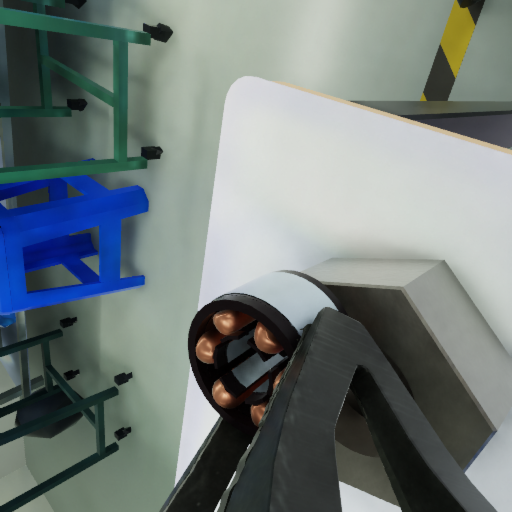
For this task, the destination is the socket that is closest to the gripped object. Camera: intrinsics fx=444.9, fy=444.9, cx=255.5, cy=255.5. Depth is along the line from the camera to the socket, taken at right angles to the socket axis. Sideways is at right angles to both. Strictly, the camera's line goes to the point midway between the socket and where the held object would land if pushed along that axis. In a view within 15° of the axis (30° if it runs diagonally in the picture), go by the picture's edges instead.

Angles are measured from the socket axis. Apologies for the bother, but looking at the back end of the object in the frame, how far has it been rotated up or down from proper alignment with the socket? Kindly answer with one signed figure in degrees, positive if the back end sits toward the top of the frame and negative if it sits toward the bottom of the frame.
-4°
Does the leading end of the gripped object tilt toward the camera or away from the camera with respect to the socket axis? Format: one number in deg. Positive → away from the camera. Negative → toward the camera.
5
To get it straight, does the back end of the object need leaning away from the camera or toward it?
Away from the camera
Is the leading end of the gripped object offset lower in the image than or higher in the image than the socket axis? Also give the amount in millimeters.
22.3 mm higher
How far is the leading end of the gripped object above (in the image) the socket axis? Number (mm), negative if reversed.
22.3
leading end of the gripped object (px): [295, 330]
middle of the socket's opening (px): [351, 393]
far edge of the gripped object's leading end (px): [261, 359]
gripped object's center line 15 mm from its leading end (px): [264, 354]
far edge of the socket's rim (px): [313, 416]
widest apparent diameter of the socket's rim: 146 px
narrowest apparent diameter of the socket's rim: 97 px
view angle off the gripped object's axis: 41°
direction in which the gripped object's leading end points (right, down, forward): [0.59, -0.26, 0.76]
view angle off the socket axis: 45°
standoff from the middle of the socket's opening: 9.6 mm
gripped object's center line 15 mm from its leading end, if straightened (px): [258, 352]
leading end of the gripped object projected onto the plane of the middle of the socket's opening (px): [316, 318]
